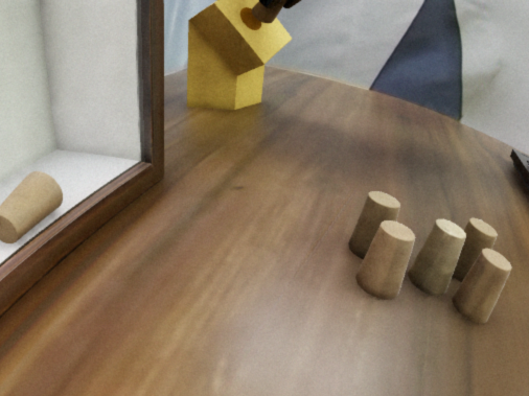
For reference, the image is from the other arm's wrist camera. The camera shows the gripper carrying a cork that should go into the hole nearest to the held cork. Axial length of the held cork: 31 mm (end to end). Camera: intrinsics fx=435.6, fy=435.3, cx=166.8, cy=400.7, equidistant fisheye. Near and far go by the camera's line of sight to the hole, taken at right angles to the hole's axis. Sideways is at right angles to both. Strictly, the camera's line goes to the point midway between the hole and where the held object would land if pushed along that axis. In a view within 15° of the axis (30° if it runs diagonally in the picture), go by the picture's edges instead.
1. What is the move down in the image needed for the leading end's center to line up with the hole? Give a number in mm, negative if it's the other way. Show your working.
Leading end at [262, 14], hole at [251, 18]
Gap along the axis ≈ 10.8 mm
Pushed straight in, it lands at [254, 19]
Its miss has a component of 1.9 px down in the image
Scale that way ≈ 1.12 px/mm
Offset = 1.9 / 1.12 = 1.7 mm
Answer: -1.7

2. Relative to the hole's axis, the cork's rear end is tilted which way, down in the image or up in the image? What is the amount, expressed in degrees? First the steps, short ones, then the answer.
Leading end at [262, 14]
10 mm back along its center line: [268, 8]
If it were straight, that would be at [271, 10]
The difference has a component of 3.6 px up in the image
At about 1.16 px/mm, that's 3.6 / 1.16 = 3.1 mm
Its rear end leans asin(3.1 / 10) = 18° that way, so its leading end points down in the image
Answer: up, 18 deg
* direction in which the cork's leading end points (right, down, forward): [-0.26, -0.13, 0.96]
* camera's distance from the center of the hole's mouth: 41.7 cm
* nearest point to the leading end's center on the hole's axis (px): [259, 14]
